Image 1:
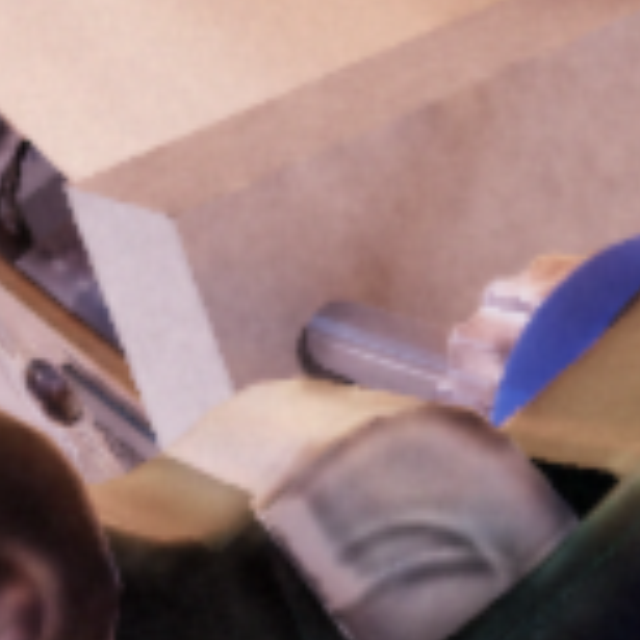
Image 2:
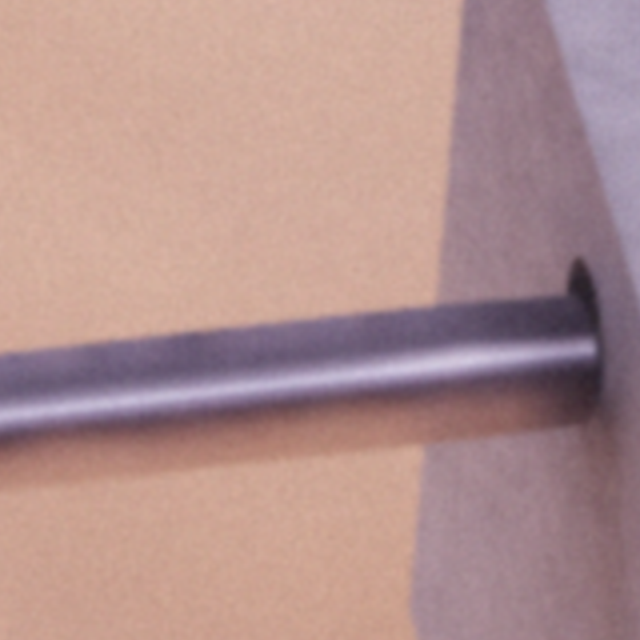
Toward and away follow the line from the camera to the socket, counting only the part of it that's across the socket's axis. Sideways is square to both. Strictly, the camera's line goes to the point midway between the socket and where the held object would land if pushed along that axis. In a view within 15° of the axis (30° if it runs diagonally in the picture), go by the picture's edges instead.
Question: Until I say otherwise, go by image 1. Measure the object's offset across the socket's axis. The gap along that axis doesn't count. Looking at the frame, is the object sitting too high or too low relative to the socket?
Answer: Too high

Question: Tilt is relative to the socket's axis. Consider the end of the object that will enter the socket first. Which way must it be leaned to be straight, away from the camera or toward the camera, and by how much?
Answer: Toward the camera, 6°

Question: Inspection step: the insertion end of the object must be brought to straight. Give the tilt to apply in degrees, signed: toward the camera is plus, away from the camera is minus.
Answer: 6°

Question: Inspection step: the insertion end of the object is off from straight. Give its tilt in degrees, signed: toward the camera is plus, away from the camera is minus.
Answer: -6°
